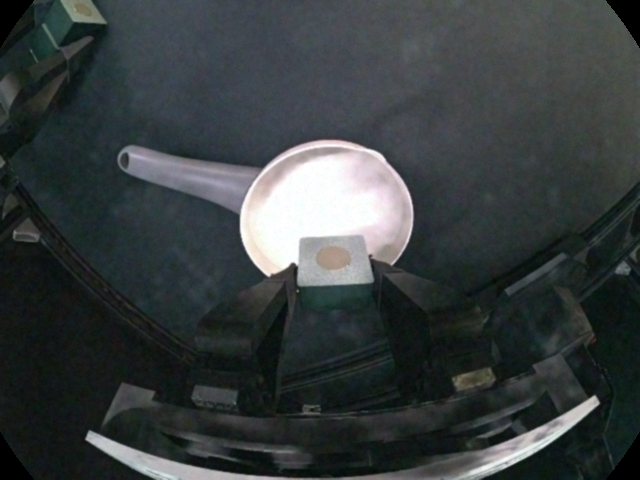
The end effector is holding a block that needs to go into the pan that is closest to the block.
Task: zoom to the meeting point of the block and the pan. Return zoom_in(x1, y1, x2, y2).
zoom_in(110, 60, 440, 390)
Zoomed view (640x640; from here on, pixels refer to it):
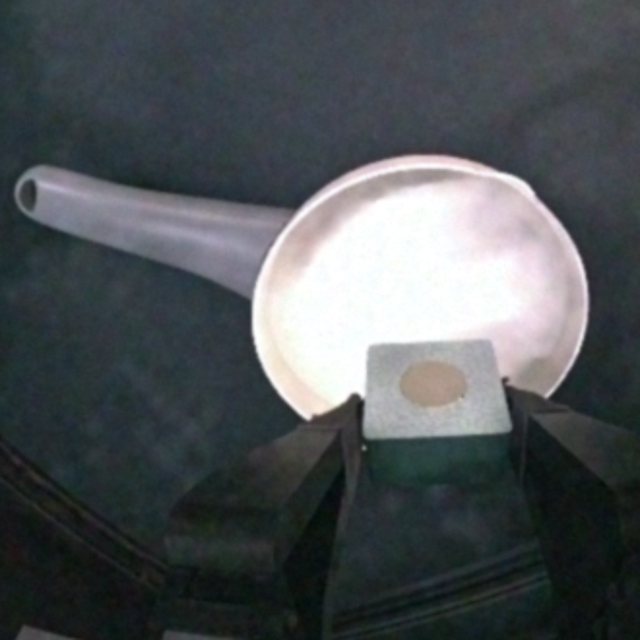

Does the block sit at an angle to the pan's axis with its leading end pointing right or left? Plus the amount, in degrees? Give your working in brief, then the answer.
Leading end at (430, 367)
30 mm back along its center line: (436, 442)
If it were straight, that would be at (438, 437)
The difference has a component of 2.7 px left
At about 3.78 px/mm, that's 2.7 / 3.78 = 0.7 mm
Its tail end leans asin(0.7 / 30) = 1° that way, so its leading end points right
Answer: 1 degree right

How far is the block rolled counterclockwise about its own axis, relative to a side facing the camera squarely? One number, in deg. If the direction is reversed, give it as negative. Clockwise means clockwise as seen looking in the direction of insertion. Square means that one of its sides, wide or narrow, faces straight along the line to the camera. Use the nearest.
-3

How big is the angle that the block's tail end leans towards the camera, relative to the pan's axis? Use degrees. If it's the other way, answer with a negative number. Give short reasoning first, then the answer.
If it were straight, the block would be seen about 38° from end-on
It's seen about 42° from end-on
Its tail end leans 42 - 38 = 4° farther from the camera, so its leading end points closer to the camera
Answer: -4

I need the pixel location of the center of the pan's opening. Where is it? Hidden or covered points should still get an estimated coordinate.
(426, 334)

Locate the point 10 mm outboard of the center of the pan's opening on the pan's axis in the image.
(428, 352)

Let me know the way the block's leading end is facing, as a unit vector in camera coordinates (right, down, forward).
[-0.02, -0.64, 0.77]

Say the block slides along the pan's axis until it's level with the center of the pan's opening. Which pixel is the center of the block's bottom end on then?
(425, 334)
